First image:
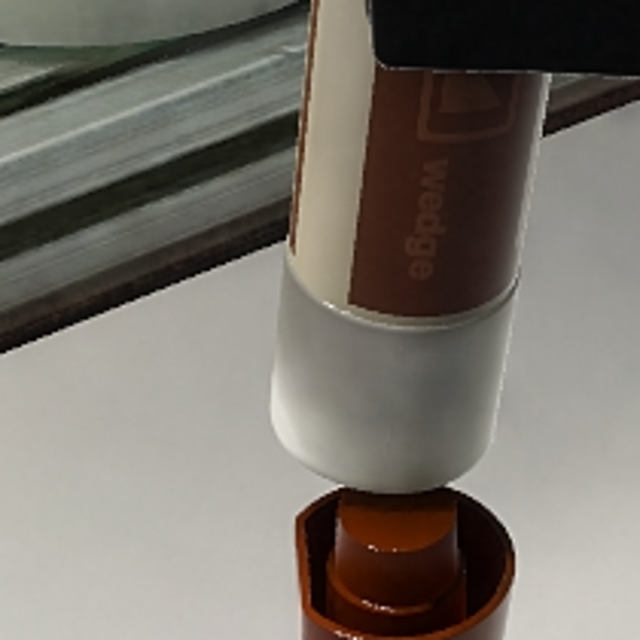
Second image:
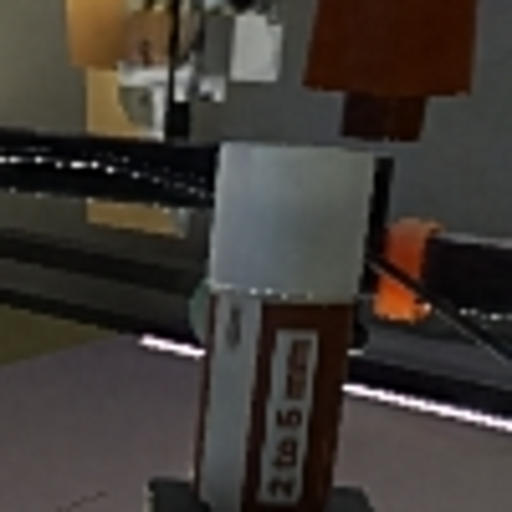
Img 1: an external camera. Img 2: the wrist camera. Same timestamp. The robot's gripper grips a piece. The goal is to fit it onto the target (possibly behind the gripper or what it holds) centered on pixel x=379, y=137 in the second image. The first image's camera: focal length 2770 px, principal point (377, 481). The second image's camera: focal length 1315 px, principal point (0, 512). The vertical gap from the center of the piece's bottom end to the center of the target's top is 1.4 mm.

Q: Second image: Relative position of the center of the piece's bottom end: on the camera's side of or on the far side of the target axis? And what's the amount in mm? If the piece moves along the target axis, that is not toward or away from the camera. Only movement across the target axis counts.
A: 0 mm

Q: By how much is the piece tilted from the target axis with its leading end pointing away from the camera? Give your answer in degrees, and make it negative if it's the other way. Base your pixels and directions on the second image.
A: +6

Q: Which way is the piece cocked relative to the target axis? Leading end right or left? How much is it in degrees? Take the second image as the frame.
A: 0°

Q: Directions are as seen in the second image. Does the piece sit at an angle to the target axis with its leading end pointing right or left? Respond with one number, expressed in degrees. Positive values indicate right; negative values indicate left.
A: 0
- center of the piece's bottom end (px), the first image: (381, 419)
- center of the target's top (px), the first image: (397, 510)
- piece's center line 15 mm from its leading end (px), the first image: (401, 269)
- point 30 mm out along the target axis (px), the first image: (400, 197)
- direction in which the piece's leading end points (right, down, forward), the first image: [-0.10, 0.74, 0.67]
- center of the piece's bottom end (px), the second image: (297, 146)
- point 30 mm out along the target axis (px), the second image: (347, 388)
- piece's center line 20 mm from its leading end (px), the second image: (279, 316)
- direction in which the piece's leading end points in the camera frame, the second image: [0.05, -0.96, -0.27]
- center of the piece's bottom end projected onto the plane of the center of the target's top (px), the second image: (299, 133)
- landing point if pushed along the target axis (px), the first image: (381, 432)
